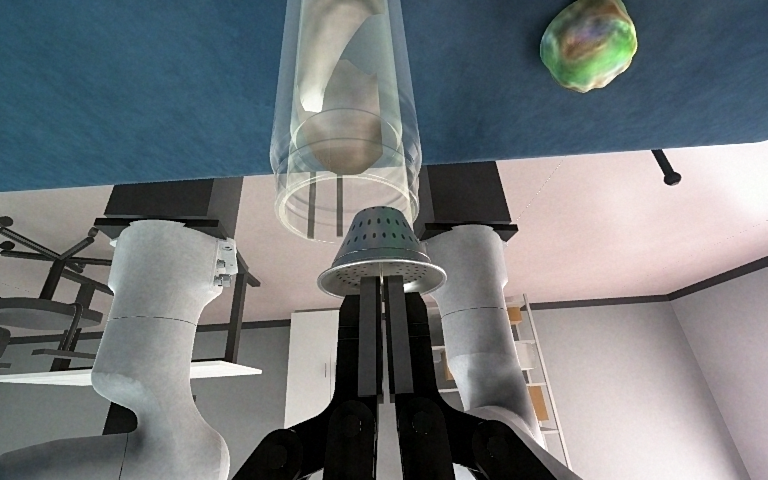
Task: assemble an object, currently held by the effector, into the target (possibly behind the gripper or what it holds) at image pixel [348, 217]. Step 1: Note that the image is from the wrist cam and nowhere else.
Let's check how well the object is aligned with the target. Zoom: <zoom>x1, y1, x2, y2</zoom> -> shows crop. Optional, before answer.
<zoom>220, 20, 580, 380</zoom>
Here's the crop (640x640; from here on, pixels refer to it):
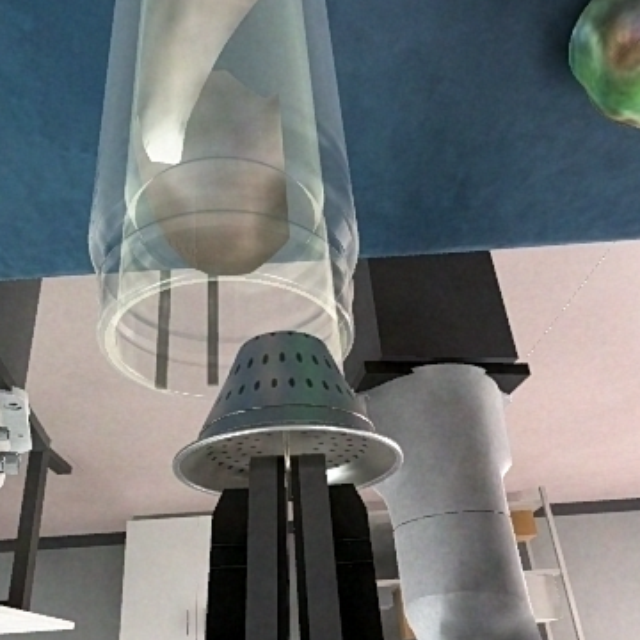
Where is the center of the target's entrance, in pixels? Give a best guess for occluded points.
(228, 350)
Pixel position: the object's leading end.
(283, 354)
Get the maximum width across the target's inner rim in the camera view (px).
228
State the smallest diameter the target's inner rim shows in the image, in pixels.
115
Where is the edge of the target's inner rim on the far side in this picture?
(234, 398)
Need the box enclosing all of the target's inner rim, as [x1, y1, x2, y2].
[112, 283, 340, 398]
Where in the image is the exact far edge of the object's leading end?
(282, 376)
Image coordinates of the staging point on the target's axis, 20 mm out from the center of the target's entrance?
(230, 435)
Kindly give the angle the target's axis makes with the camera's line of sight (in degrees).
60
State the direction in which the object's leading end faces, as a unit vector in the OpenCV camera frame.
[-0.05, -0.90, 0.44]
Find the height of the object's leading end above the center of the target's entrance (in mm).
0
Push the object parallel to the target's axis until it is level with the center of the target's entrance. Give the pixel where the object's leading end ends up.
(283, 352)
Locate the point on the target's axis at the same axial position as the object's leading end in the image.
(228, 351)
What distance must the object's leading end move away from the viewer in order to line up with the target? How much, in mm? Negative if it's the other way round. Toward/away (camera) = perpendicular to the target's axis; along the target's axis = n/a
-2
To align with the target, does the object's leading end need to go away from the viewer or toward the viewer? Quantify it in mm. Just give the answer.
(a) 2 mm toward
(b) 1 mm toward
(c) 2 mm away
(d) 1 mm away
a
